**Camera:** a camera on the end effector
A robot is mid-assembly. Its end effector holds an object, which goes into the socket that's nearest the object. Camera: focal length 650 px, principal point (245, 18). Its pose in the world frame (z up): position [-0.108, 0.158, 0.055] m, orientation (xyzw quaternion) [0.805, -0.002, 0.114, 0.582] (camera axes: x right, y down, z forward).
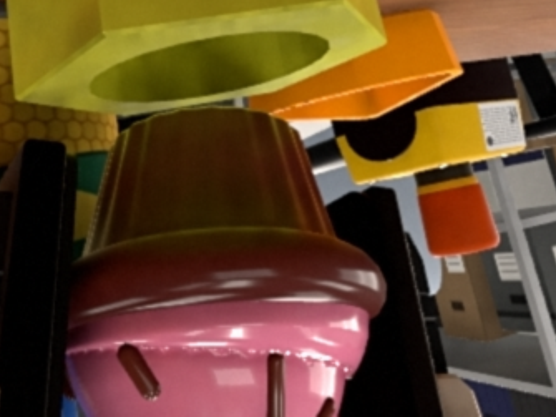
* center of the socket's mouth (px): (211, 71)
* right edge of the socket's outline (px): (329, 50)
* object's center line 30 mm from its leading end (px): (215, 335)
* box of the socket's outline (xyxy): [88, 31, 329, 102]
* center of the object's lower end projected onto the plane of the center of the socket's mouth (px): (196, 85)
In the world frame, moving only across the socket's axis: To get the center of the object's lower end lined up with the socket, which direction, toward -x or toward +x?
+x
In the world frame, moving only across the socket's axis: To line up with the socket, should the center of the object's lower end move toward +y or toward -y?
+y
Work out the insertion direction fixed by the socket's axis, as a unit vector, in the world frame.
[0.00, 0.00, -1.00]
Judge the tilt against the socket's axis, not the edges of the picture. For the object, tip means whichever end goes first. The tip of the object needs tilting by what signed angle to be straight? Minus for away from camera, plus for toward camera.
+16°
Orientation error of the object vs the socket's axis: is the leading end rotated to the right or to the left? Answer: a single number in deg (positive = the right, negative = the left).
6
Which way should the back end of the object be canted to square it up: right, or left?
It should be canted right.
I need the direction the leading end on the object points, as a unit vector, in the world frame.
[0.14, -0.26, -0.96]
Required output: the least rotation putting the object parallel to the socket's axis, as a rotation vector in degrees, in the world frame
[15, 8, 0]
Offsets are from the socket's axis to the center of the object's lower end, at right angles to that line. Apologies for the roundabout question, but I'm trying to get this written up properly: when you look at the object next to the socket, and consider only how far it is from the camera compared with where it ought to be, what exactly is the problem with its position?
It's too far from the camera
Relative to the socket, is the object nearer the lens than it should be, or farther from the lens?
Farther
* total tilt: 17°
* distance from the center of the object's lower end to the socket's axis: 0.0092 m
